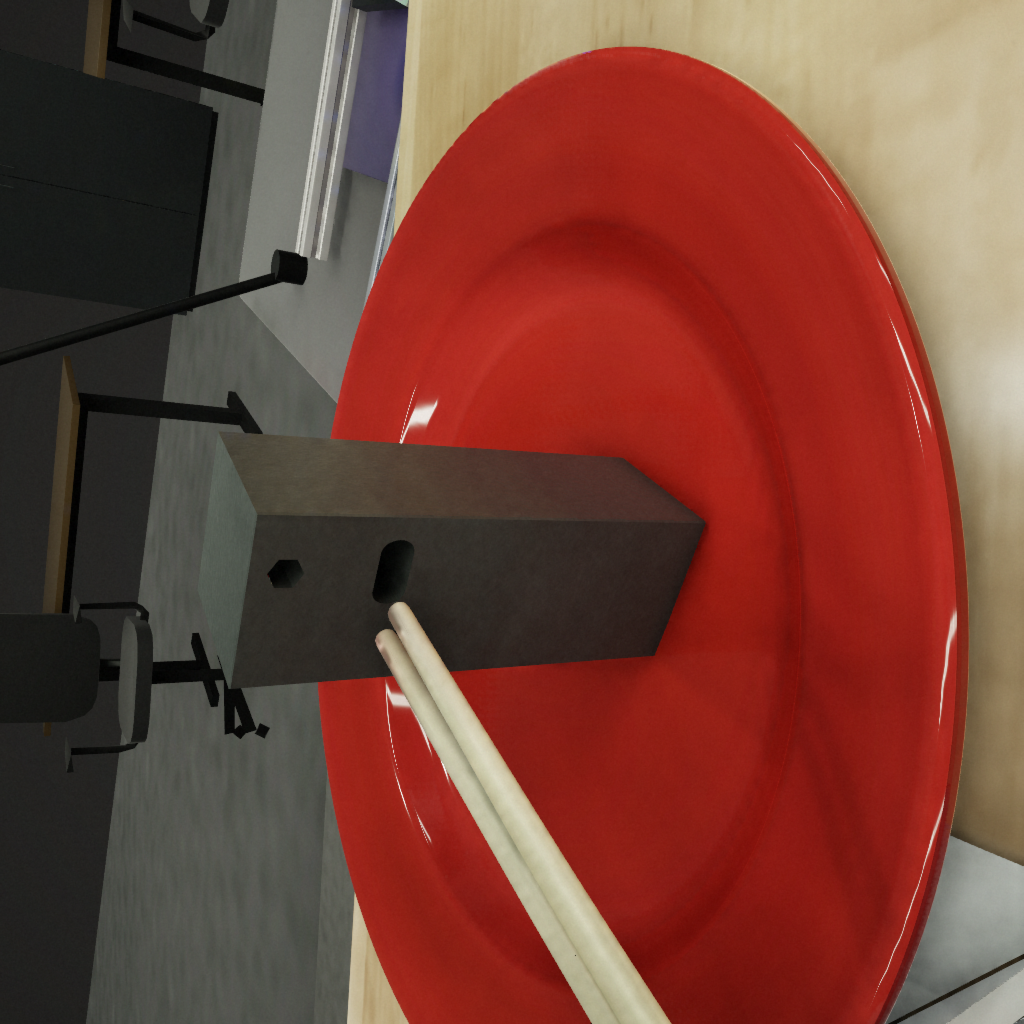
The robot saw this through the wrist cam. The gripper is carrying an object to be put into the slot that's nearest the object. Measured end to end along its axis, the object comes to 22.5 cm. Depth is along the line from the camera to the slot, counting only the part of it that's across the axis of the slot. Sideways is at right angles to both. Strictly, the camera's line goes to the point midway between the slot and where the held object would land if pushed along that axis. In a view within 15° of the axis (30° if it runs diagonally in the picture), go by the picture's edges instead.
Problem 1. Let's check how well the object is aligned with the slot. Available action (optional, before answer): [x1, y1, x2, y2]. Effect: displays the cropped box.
[230, 400, 600, 770]
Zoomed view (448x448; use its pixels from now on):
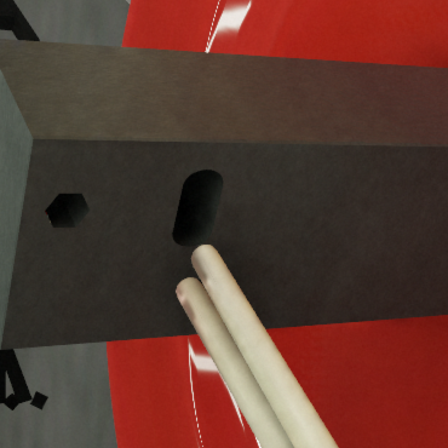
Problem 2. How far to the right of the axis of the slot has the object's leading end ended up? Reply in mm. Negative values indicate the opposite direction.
-5.0
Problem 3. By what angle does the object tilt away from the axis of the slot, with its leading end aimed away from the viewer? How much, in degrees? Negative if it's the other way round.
-20
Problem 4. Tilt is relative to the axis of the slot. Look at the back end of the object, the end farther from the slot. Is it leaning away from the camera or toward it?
Away
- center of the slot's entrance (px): (197, 208)
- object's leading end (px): (192, 267)
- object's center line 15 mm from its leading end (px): (243, 353)
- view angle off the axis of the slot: 38°
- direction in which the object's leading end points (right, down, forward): [-0.52, -0.68, 0.51]
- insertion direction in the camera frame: [-0.44, -0.46, 0.77]
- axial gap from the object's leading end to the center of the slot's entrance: 11.2 mm
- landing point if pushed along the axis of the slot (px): (166, 224)
